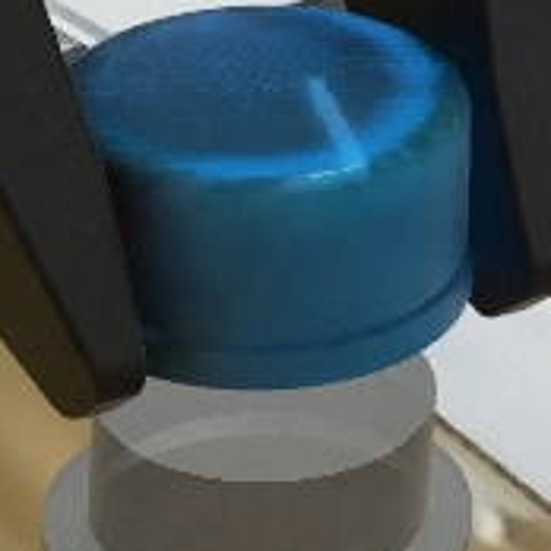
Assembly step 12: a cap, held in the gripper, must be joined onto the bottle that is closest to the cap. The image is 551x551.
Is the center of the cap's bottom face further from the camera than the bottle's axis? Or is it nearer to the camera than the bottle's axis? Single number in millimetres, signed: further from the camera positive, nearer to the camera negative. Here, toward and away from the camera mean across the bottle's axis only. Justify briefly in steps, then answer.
Bottom at (258, 278), bottle at (264, 386)
Gap along the axis ≈ 8.0 mm
Pushed straight on, it lands at (259, 369)
Its miss has a component of 16.6 px further from the camera
Scale that way ≈ 6.91 px/mm
Offset = 16.6 / 6.91 = 2.4 mm
Answer: 2.4
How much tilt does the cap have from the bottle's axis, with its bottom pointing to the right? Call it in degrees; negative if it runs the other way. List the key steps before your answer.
Bottom at (258, 278)
10 mm back along its center line: (256, 161)
If it were straight, that would be at (257, 161)
The difference has a component of 0.9 px to the left
At about 13.56 px/mm, that's 0.9 / 13.56 = 0.1 mm
Its top leans asin(0.1 / 10) = 1° that way, so its bottom points to the right
Answer: 1
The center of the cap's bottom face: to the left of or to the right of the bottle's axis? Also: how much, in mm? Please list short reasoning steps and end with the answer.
Bottom at (258, 278), bottle at (264, 386)
Gap along the axis ≈ 8.0 mm
Pushed straight on, it lands at (259, 369)
Its miss has a component of 4.7 px to the left
Scale that way ≈ 13.11 px/mm
Offset = 4.7 / 13.11 = 0.4 mm
Answer: left, 0.4 mm
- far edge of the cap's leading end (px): (257, 178)
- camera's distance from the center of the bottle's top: 22.8 cm
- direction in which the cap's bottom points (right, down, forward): [0.04, 0.88, 0.47]
